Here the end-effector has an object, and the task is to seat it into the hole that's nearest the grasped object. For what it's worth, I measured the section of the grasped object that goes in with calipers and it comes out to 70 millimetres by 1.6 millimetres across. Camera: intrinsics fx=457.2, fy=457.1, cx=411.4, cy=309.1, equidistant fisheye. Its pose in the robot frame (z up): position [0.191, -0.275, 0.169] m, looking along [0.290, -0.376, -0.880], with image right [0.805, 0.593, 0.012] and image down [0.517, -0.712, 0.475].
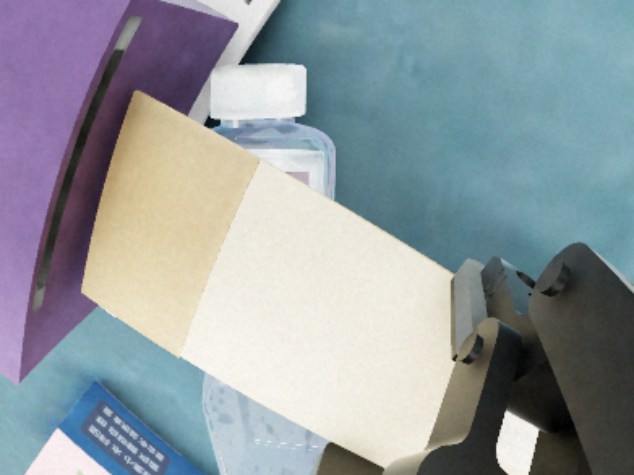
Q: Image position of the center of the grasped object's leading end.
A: [100, 200]

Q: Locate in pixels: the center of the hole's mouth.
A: [67, 182]

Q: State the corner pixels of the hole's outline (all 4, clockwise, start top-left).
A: [114, 49], [125, 49], [44, 285], [36, 292]

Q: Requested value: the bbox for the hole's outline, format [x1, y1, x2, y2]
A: [36, 49, 125, 292]

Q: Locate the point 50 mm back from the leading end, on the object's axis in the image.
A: [234, 287]

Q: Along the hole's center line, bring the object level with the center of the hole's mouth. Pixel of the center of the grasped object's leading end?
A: [92, 195]

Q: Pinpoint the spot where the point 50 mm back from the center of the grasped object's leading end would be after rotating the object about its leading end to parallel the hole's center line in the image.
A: [235, 289]

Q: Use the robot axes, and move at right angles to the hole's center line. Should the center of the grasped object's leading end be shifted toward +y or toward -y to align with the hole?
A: +y

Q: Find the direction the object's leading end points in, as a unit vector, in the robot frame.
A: [-1.00, -0.06, -0.08]

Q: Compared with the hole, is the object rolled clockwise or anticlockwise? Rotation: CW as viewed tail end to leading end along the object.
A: Anticlockwise

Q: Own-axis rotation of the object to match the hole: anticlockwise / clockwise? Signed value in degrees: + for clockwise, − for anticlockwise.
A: +2.8

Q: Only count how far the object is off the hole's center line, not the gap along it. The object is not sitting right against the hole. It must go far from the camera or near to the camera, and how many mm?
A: Near to the camera, by 18.8 mm.

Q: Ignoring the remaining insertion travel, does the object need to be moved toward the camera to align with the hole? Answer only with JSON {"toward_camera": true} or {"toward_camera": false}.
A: {"toward_camera": true}

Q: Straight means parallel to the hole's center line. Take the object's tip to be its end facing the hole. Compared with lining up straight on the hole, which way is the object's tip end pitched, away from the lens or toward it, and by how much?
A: Away from the lens, 5.5°

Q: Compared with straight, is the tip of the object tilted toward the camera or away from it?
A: The tip is tilted 5.5° away from the camera.

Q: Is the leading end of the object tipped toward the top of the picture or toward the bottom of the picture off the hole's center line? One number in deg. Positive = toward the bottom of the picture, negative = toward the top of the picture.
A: +0.2
